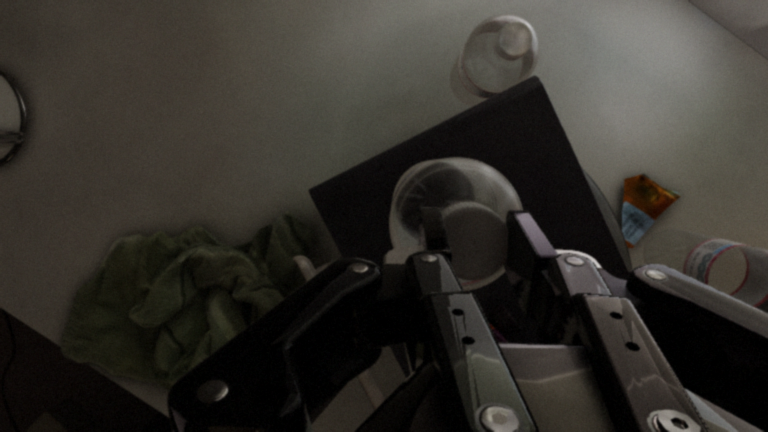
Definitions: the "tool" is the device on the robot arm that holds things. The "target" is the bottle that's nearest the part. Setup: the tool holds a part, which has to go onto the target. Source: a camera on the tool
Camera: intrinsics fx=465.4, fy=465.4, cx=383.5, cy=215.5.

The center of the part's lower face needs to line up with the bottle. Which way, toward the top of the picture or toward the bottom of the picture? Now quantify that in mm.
1.5 mm down
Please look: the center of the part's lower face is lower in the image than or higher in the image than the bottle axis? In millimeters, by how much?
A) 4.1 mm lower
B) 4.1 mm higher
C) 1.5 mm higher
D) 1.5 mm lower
C
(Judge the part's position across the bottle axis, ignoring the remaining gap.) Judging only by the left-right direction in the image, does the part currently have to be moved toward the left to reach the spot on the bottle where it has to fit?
No
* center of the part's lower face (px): (467, 238)
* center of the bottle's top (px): (466, 236)
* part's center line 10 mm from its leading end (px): (471, 242)
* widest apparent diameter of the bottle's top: 72 px
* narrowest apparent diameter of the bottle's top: 69 px
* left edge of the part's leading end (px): (430, 237)
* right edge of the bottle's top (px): (502, 236)
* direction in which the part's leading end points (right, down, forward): [0.02, -0.11, 0.99]
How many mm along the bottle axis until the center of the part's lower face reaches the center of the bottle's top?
Can't tell exactly from nearly end-on: about 5 to 25 mm. A side view would help.
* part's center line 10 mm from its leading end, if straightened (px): (471, 242)
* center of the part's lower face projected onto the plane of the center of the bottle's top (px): (462, 232)
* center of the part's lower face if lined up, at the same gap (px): (471, 241)
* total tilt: 1°
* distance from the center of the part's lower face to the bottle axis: 2.3 mm
